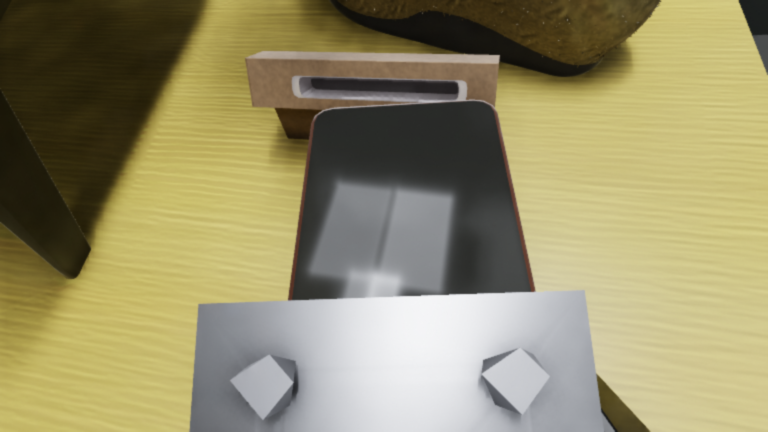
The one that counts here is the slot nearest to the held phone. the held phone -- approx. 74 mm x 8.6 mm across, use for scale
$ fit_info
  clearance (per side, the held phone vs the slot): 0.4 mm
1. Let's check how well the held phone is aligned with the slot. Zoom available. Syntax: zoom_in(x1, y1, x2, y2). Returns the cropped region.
zoom_in(190, 0, 600, 410)
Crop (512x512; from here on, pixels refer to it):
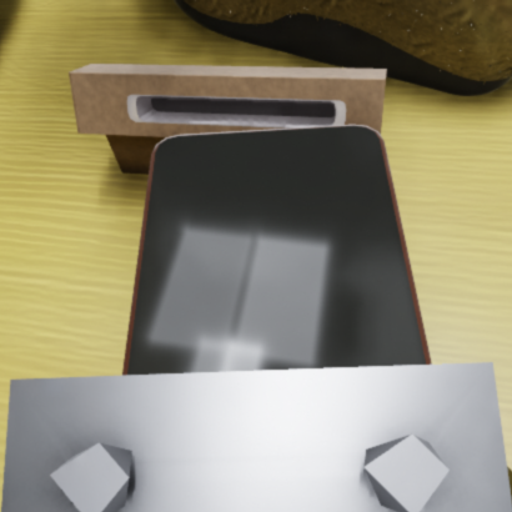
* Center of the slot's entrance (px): (232, 111)
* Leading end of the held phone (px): (266, 136)
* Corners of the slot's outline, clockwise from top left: (135, 95), (336, 101), (334, 128), (137, 121)
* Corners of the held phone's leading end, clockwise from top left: (164, 133), (368, 121), (366, 140), (168, 151)
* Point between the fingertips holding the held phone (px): (278, 485)
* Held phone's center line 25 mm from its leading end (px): (268, 192)
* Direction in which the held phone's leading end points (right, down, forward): [0.00, -0.80, 0.59]
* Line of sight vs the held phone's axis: 40.9°
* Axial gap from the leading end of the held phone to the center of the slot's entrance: 23.8 mm
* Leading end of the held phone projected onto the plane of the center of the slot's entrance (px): (278, 118)

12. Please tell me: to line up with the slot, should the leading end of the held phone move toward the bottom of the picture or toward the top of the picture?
Up

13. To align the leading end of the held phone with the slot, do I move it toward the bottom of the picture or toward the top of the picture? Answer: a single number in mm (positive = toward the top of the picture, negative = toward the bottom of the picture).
1.6

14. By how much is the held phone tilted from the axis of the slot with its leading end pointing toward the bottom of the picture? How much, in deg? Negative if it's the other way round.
-24.9

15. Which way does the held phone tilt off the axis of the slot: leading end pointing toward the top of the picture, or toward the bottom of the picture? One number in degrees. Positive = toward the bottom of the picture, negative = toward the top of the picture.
-24.9

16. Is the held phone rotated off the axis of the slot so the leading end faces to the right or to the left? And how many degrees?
11.7° left

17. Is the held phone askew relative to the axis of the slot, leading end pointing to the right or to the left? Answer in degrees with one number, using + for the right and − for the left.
-11.7
